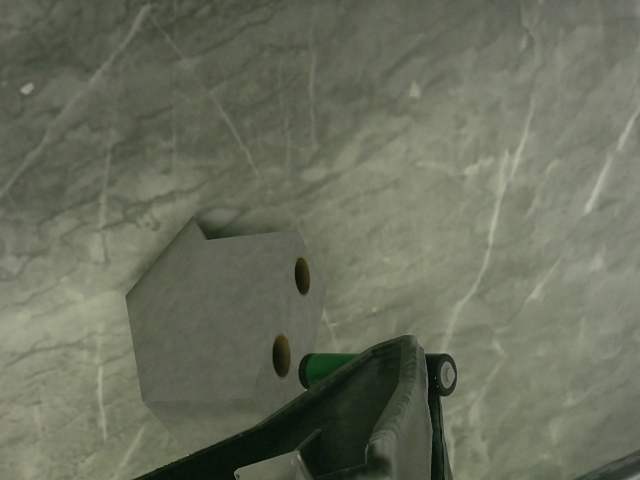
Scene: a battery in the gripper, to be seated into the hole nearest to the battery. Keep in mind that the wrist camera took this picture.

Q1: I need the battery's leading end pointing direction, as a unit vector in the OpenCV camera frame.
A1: [-0.77, 0.09, 0.63]
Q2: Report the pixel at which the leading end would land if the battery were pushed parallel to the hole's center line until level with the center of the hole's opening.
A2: [278, 372]
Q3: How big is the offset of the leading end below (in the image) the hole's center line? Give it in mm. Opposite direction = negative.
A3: 5
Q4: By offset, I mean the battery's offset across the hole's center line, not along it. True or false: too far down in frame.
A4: True
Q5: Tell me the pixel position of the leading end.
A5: [308, 371]
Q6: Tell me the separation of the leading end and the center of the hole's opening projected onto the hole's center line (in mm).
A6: 9
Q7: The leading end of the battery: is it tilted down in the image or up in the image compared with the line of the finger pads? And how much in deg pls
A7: 1° up
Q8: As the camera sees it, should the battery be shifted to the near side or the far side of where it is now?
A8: the far side
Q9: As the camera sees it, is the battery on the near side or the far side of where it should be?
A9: the near side
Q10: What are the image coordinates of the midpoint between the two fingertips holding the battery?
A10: [369, 381]
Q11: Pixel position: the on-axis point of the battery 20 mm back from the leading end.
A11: [368, 373]
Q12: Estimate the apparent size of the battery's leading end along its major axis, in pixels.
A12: 38
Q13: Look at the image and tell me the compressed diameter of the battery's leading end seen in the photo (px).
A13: 24
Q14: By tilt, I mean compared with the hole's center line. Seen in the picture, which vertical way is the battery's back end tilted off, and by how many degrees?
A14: Down, 3°
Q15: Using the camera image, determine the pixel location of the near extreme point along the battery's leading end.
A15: [296, 372]
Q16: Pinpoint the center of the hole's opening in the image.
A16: [281, 356]
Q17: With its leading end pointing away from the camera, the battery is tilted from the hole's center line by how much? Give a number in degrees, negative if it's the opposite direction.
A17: 17
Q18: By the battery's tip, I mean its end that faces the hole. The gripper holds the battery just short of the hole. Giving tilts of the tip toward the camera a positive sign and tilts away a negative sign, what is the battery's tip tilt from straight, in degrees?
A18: -17°
